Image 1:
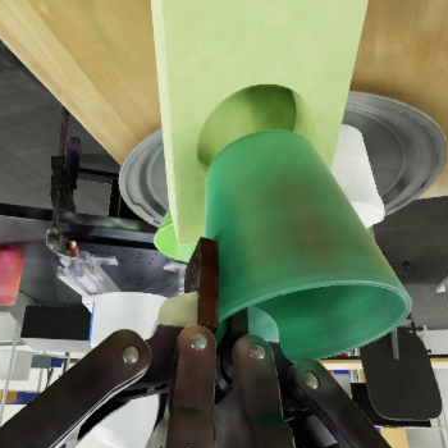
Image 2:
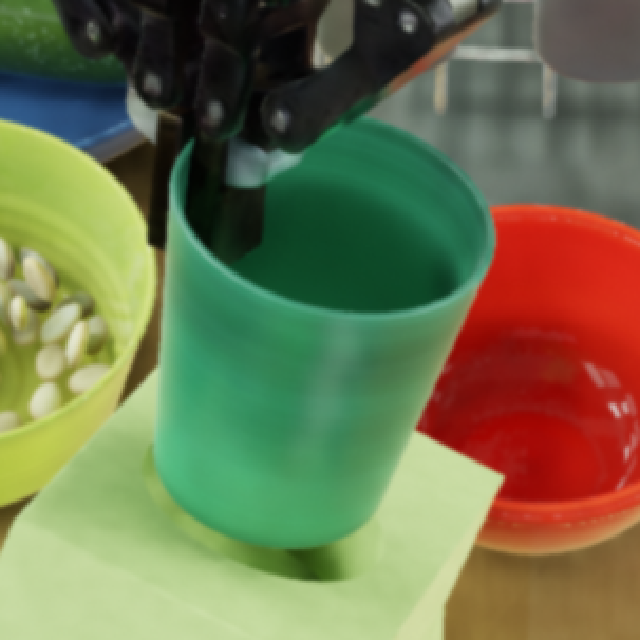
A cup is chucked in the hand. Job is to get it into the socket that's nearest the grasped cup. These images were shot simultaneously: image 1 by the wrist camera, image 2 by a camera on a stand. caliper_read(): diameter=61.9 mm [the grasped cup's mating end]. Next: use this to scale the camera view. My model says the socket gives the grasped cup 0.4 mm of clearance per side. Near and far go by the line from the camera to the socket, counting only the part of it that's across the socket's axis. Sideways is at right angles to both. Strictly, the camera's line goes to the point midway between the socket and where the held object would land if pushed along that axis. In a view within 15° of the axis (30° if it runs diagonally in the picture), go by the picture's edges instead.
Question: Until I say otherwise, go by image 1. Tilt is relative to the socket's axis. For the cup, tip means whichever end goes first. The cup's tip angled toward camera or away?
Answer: toward
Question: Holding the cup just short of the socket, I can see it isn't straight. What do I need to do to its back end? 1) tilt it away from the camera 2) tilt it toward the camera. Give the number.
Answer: 2
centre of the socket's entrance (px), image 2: (263, 504)
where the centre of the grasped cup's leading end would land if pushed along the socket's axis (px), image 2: (249, 514)
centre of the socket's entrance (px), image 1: (257, 146)
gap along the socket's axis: 12.6 mm
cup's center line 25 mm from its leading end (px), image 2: (287, 395)
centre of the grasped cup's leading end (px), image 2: (268, 472)
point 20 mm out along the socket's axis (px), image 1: (270, 165)
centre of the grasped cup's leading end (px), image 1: (261, 172)
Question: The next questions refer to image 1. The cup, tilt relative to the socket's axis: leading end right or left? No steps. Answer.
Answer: right
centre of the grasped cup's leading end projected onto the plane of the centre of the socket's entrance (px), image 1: (254, 160)
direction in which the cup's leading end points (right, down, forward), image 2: [-0.26, 0.75, 0.62]
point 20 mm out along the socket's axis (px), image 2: (293, 437)
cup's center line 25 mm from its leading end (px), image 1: (272, 211)
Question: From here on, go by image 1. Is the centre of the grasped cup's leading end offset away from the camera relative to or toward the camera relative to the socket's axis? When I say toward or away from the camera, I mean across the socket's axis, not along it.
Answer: away
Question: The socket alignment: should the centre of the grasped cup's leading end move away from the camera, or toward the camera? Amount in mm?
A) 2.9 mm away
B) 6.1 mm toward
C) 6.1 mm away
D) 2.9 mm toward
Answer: B
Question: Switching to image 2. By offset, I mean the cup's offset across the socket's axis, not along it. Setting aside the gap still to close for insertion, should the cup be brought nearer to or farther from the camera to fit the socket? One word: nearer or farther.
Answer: farther
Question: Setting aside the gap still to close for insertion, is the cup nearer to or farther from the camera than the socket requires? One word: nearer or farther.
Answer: nearer
